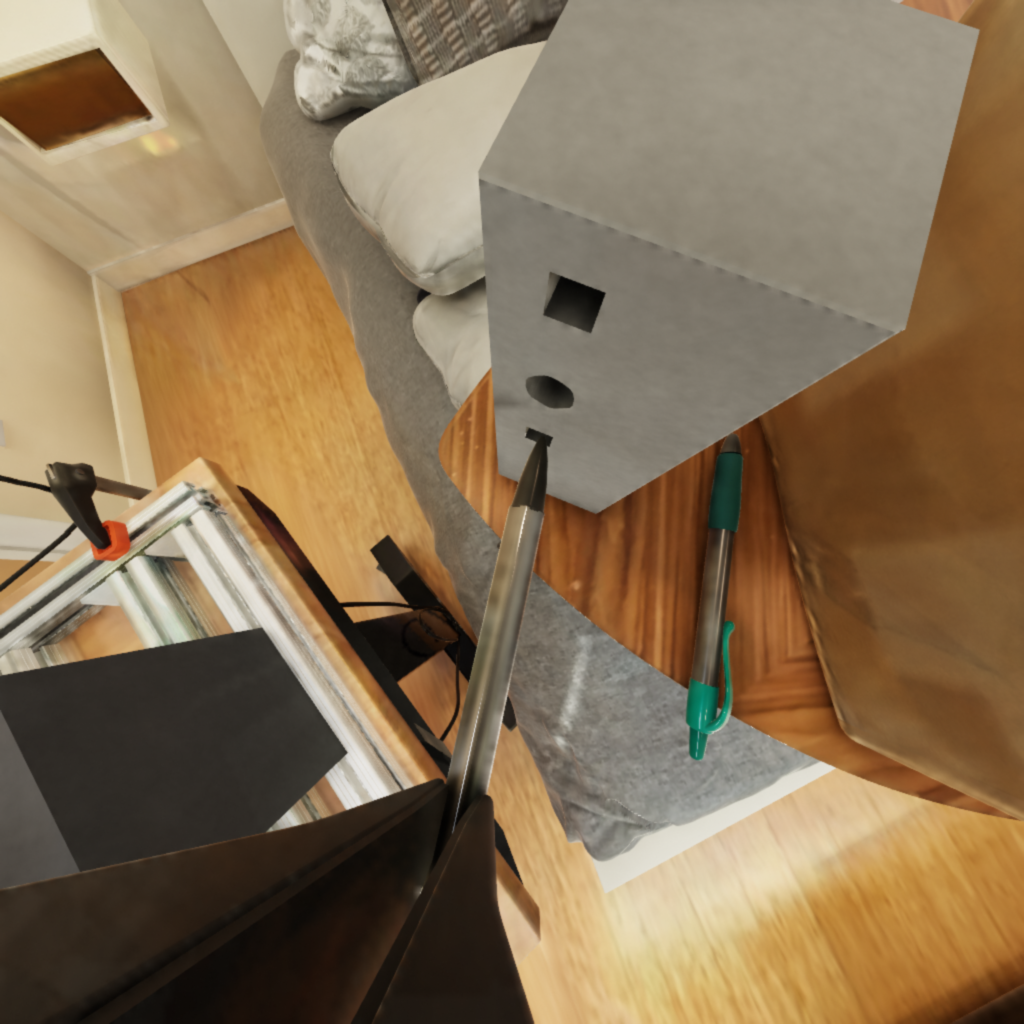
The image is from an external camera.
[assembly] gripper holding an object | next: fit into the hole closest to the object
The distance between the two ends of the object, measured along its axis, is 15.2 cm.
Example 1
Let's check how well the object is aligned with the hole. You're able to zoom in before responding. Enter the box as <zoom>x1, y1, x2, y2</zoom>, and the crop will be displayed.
<zoom>450, 340, 700, 590</zoom>
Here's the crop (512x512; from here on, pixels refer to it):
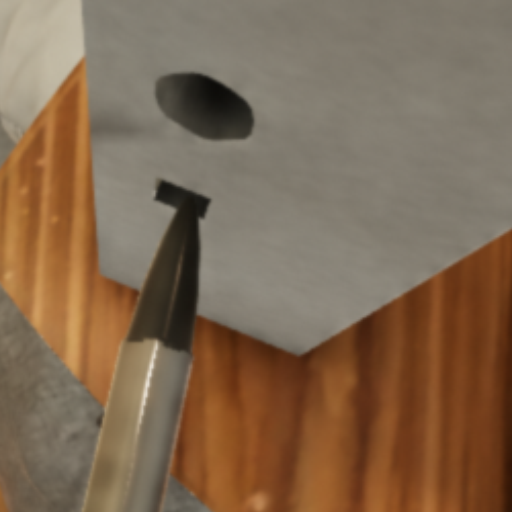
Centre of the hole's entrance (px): (203, 109)

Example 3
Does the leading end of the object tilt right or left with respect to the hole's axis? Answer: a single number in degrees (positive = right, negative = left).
-10

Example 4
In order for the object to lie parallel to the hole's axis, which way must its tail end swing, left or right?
Left
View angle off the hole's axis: 61 degrees
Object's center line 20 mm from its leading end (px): (154, 362)
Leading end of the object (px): (190, 199)

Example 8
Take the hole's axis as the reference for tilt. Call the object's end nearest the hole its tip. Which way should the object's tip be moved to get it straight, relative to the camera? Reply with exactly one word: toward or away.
toward
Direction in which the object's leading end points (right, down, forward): [0.22, -0.95, 0.21]
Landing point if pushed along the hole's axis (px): (211, 150)

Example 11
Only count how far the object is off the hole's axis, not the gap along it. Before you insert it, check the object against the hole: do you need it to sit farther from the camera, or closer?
Closer

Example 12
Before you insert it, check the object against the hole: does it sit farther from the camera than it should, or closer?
Farther
